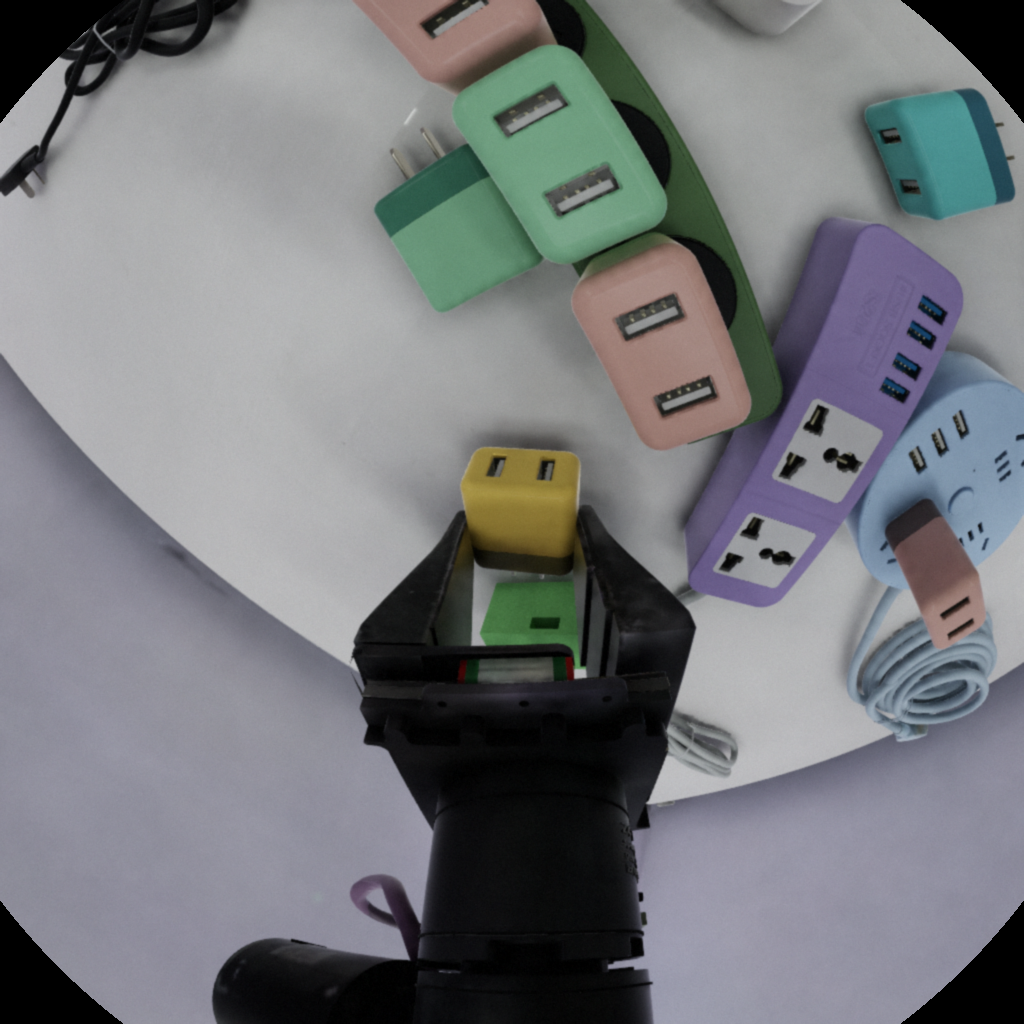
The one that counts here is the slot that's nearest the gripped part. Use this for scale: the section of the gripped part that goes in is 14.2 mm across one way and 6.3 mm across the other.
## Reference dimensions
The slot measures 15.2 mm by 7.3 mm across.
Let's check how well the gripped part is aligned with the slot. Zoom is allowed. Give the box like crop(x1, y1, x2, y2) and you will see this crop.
crop(420, 450, 640, 670)
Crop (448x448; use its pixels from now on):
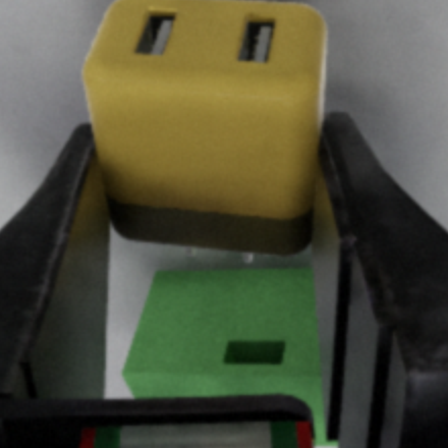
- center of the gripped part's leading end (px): (220, 253)
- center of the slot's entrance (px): (254, 352)
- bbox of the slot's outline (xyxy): [222, 340, 286, 364]
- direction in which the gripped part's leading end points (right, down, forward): [0.07, 0.72, 0.69]
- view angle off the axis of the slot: 40 degrees
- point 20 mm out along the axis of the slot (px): (236, 300)
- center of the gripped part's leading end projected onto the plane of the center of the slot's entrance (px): (254, 351)

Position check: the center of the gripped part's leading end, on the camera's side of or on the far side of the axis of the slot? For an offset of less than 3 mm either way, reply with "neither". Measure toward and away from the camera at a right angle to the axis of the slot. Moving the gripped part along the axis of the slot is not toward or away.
neither

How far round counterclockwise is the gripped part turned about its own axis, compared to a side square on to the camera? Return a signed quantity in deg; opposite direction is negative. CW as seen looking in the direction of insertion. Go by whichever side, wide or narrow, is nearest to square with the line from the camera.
-13

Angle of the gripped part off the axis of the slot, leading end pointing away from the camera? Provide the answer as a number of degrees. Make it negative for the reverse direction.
9

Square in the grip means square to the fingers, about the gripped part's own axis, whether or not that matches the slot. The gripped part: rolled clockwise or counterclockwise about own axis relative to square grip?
clockwise
